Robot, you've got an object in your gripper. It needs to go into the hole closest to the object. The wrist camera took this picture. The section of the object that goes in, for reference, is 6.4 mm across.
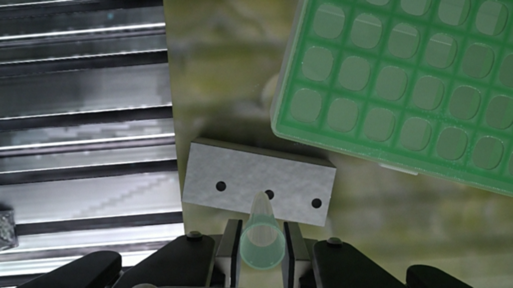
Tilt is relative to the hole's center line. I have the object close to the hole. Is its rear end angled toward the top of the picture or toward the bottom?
Top
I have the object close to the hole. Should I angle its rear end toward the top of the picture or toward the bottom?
Bottom
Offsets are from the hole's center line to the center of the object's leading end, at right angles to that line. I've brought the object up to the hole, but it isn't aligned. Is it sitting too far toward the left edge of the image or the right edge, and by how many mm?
The left edge, 5.3 mm
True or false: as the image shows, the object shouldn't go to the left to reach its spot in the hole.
True
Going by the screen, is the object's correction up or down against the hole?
The correction is down on the screen.
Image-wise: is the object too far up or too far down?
Too far up
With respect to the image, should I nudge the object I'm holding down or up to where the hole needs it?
down
